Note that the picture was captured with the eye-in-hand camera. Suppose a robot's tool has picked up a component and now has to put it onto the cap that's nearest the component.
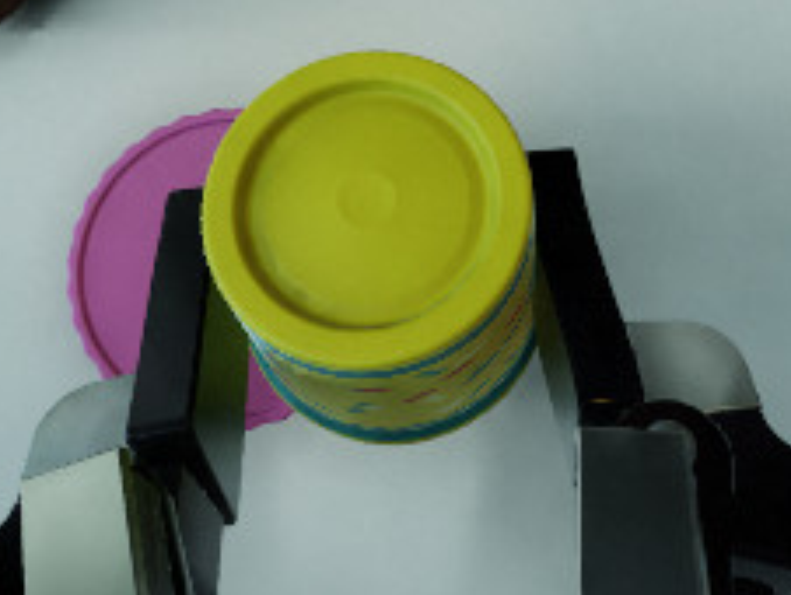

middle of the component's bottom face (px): (397, 287)
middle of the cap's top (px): (231, 265)
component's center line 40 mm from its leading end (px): (372, 214)
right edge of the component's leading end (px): (548, 283)
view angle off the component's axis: 13.0°
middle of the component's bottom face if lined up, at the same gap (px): (223, 265)
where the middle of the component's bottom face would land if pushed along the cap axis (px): (394, 285)
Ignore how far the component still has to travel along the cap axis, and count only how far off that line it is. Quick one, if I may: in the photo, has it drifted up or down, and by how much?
Down, 3 mm
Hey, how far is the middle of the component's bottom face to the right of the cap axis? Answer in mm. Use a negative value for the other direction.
27
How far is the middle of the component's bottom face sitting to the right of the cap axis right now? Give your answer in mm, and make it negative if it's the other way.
27
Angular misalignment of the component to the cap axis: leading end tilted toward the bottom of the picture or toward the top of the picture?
down
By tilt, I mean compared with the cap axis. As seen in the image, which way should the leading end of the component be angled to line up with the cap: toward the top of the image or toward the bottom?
top
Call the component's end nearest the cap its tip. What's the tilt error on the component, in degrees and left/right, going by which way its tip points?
6.8° right
